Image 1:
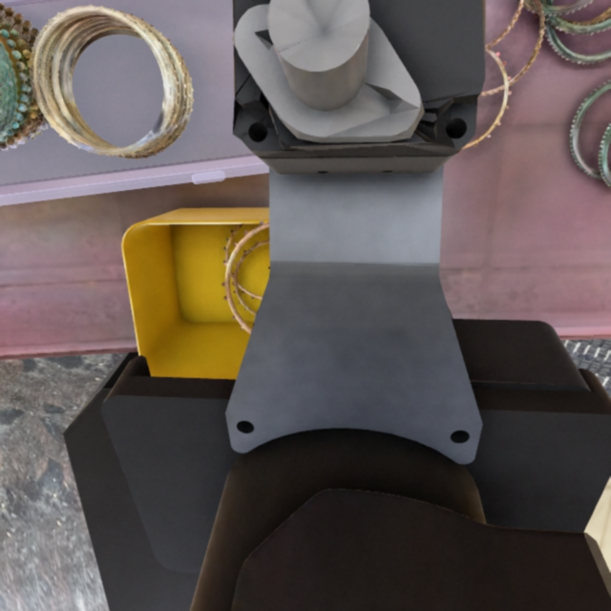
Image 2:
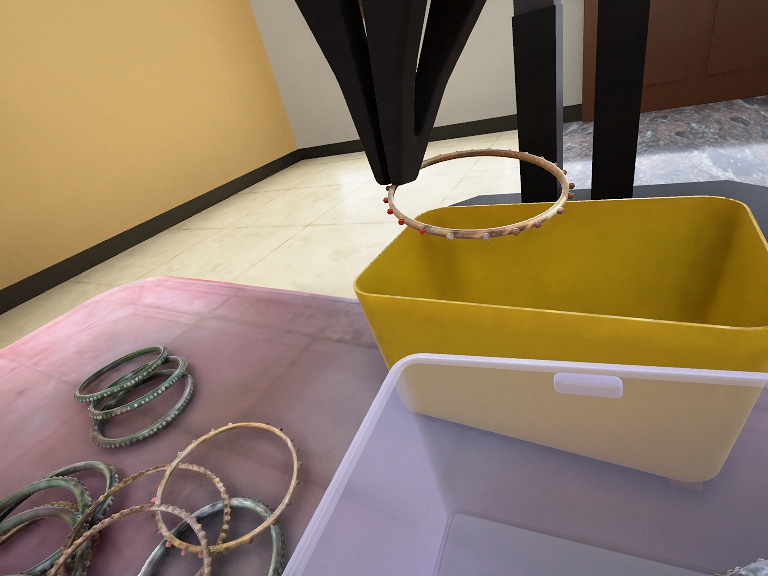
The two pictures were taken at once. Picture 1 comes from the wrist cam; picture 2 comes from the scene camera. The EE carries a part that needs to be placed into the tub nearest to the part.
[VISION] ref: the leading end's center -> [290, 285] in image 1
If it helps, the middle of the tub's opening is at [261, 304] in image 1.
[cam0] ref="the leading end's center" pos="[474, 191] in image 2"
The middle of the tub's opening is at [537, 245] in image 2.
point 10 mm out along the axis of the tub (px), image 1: [259, 312]
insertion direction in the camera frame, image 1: [-0.02, -0.35, 0.94]
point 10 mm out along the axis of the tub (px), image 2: [536, 220]
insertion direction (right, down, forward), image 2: [0.23, 0.84, 0.49]
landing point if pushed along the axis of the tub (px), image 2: [483, 270]
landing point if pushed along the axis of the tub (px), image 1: [290, 266]
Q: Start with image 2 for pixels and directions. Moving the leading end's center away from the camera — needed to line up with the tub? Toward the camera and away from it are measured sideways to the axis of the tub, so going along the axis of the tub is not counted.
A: yes
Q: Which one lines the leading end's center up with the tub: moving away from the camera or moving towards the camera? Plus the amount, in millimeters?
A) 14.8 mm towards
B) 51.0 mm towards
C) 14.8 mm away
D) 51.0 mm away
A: C
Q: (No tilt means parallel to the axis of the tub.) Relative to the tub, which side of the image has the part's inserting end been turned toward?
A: Left
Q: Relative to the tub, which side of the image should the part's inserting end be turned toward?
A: Right
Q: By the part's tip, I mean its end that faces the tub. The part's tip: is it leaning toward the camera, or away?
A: away
